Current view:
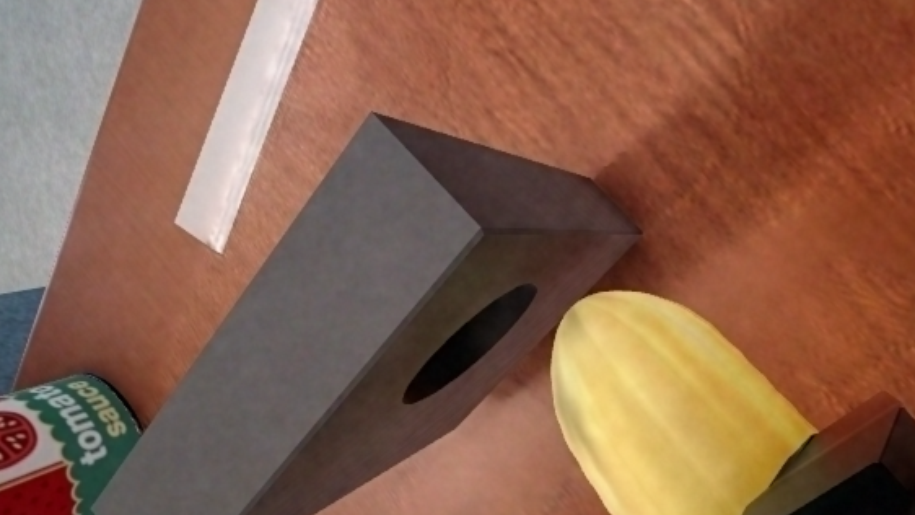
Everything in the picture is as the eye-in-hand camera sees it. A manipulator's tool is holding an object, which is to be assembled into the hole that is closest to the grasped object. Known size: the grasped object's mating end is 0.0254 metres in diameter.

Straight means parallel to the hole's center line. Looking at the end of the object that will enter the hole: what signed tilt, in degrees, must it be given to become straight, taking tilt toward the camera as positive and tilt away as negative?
2.0°
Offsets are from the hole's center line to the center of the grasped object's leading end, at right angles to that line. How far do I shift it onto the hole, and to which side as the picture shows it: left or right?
16 mm to the left
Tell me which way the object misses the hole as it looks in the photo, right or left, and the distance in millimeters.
Right, 16 millimeters
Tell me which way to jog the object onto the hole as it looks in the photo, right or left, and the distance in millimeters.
Left, 16 millimeters
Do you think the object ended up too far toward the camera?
Yes
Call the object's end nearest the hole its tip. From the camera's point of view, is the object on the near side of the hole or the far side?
The near side.
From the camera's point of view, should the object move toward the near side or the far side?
Toward the far side.
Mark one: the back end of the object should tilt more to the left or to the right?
right
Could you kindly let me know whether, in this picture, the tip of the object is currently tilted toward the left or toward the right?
The tip is tilted toward the right.
